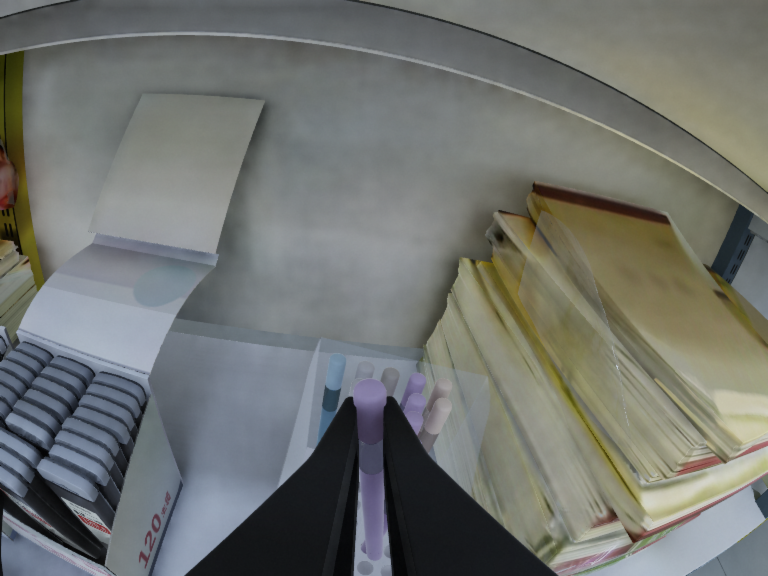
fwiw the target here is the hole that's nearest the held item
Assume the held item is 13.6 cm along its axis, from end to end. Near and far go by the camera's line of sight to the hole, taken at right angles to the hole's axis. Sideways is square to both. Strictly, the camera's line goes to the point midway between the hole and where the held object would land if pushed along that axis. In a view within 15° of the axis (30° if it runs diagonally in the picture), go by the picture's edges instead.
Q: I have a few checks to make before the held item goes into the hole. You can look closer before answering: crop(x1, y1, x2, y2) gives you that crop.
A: crop(310, 476, 410, 576)
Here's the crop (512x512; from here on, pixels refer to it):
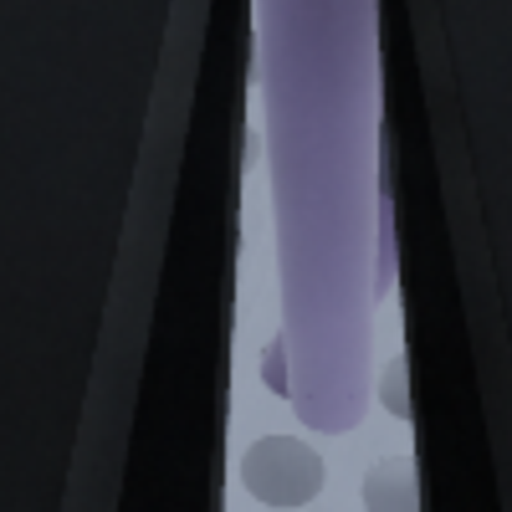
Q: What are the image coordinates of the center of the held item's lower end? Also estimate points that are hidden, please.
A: [331, 401]
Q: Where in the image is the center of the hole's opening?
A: [283, 470]
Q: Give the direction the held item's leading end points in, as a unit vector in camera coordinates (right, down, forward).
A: [-0.01, 0.85, 0.53]
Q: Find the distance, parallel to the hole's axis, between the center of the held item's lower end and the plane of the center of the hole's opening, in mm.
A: 18 mm
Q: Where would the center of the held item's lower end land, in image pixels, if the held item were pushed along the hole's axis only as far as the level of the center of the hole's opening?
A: [300, 449]
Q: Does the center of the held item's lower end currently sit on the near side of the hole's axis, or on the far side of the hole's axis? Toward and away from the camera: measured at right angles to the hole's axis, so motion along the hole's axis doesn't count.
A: Far side
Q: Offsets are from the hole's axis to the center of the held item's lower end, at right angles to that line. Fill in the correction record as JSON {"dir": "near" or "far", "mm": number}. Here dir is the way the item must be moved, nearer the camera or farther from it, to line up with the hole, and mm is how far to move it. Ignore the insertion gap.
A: {"dir": "near", "mm": 3}
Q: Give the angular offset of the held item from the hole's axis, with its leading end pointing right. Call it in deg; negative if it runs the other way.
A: 9.5
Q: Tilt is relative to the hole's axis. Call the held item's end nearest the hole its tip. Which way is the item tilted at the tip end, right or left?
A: Right
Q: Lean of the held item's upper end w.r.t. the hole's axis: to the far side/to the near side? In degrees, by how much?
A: 6.5° to the near side
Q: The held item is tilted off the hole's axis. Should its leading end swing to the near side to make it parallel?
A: Yes
